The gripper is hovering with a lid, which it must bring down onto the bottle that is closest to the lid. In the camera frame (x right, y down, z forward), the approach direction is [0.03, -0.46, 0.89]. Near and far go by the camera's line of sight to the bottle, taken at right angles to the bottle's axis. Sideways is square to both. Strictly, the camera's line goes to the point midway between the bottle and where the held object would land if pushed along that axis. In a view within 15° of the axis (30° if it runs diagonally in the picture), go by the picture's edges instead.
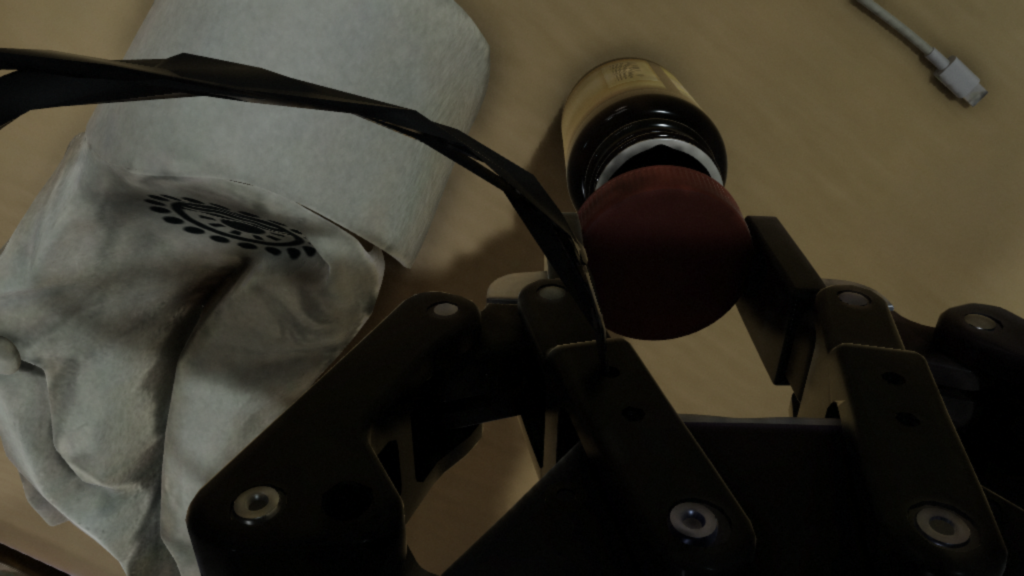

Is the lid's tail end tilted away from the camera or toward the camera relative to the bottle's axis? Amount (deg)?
away, 6.2°
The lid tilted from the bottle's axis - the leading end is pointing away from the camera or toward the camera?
toward
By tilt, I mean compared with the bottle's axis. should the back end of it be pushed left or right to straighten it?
right
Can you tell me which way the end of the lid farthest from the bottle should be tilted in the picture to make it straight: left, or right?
Right
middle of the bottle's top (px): [658, 202]
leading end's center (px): [654, 245]
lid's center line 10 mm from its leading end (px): [660, 268]
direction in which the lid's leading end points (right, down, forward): [0.03, -0.56, 0.83]
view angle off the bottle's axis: 22.5°
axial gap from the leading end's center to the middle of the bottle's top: 28.1 mm
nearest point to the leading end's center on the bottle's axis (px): [675, 244]
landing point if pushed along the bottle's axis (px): [639, 203]
